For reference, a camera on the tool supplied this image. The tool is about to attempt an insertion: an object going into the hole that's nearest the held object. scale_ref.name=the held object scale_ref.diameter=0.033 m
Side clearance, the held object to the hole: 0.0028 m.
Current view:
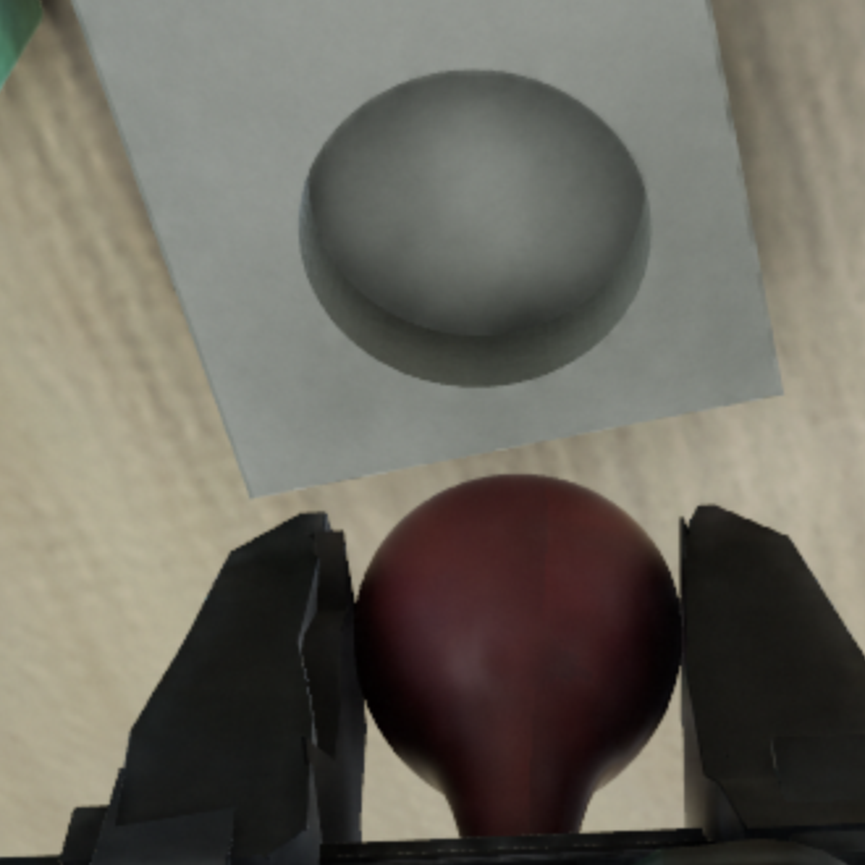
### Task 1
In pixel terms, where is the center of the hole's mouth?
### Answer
(475, 235)

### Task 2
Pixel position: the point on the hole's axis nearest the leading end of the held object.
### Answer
(470, 361)

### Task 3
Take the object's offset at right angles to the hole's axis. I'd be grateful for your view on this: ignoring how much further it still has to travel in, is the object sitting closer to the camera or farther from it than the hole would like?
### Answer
farther

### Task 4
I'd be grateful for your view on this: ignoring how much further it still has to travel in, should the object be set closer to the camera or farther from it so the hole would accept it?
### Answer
closer

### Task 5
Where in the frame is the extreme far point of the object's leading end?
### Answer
(515, 675)

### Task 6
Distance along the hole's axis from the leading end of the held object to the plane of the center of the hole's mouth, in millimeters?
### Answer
27.6 mm

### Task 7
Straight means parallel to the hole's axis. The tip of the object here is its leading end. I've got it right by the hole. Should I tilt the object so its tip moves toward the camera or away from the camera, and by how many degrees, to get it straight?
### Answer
Tip away from the camera, 7°

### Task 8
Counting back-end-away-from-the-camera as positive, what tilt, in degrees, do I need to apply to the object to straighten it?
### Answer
-7 degrees

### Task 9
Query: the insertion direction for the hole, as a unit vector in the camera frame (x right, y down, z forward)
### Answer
[-0.02, -0.50, 0.87]

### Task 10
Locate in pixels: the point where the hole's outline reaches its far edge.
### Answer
(474, 387)

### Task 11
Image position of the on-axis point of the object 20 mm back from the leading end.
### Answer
(518, 718)

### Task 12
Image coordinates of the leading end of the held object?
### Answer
(517, 575)

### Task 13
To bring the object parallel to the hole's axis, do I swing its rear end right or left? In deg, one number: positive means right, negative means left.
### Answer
0

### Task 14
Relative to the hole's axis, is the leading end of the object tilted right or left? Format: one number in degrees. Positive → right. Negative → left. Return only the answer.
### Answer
0

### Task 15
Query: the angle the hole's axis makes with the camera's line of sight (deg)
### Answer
26°

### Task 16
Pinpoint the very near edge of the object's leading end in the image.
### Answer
(520, 465)
